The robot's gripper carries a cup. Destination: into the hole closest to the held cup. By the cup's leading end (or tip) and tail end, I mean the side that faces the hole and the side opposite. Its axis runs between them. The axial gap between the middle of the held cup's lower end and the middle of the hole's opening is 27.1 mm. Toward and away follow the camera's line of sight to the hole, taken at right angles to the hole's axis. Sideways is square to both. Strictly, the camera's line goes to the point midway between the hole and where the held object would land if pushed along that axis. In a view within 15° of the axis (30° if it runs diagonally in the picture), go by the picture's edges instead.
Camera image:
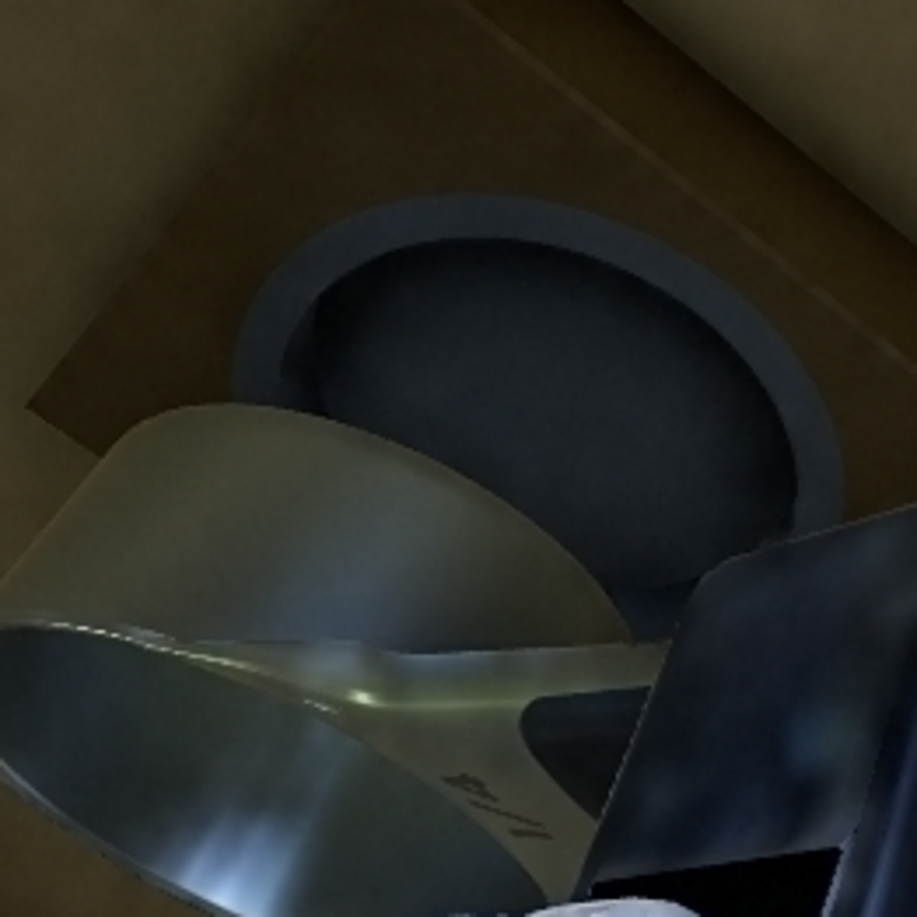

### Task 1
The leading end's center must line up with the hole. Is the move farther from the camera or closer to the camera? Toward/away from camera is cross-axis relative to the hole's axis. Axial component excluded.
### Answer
farther
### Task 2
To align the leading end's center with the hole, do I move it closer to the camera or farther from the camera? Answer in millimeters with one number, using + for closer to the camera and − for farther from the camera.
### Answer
-3.8
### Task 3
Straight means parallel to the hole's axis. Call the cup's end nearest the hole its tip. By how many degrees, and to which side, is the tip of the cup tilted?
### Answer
3° to the right
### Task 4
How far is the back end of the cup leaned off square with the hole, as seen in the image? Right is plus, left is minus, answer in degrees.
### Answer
-3°
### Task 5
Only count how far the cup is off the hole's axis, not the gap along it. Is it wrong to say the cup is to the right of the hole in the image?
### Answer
Yes
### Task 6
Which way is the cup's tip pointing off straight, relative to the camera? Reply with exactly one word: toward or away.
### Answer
toward
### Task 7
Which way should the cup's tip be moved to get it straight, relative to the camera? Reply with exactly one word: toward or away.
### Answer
away
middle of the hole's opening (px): (533, 460)
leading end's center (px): (381, 582)
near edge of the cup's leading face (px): (432, 448)
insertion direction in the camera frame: [0.18, -0.59, 0.79]
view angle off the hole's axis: 44°
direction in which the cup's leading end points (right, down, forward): [0.31, -0.73, 0.61]
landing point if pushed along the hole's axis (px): (470, 403)
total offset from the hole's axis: 9.4 mm
